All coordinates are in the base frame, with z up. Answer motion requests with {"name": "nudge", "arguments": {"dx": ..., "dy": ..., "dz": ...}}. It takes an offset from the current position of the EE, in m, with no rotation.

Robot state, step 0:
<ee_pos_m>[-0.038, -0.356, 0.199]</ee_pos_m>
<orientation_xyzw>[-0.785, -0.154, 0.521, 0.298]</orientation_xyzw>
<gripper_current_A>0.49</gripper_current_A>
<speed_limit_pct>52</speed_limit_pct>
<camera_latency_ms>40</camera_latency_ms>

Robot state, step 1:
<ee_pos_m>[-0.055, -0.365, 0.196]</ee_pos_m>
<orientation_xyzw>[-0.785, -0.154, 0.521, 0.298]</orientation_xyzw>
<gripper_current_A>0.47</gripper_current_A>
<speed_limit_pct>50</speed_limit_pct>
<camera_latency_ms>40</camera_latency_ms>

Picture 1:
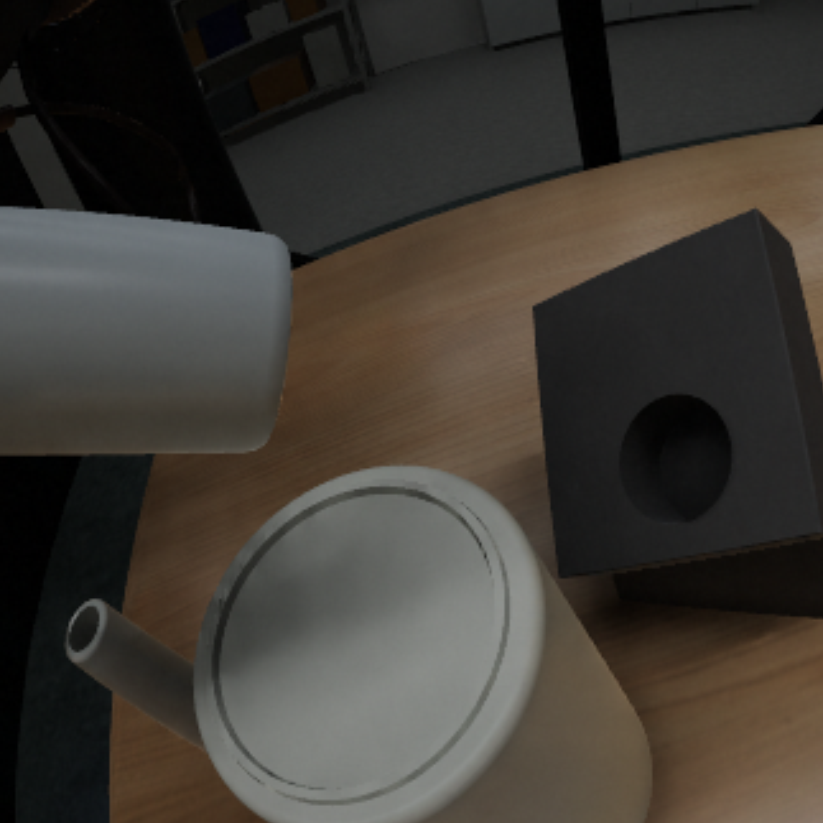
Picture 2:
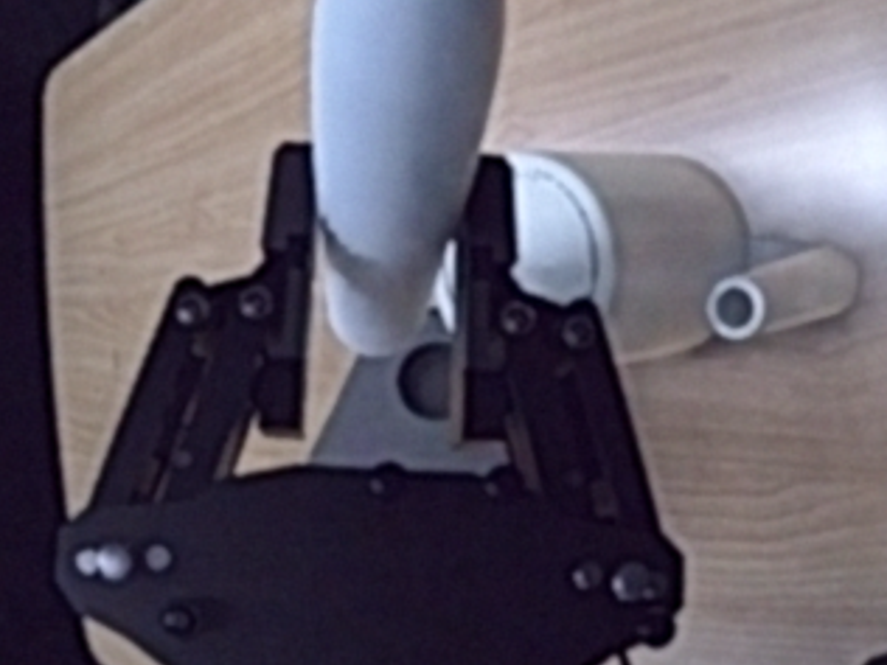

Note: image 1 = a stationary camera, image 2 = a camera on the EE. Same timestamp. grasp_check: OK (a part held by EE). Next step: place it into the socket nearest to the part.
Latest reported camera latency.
40 ms

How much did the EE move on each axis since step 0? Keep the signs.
[-0.017, -0.009, -0.003]

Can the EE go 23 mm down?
{"name": "nudge", "arguments": {"dx": 0.000, "dy": 0.000, "dz": -0.023}}
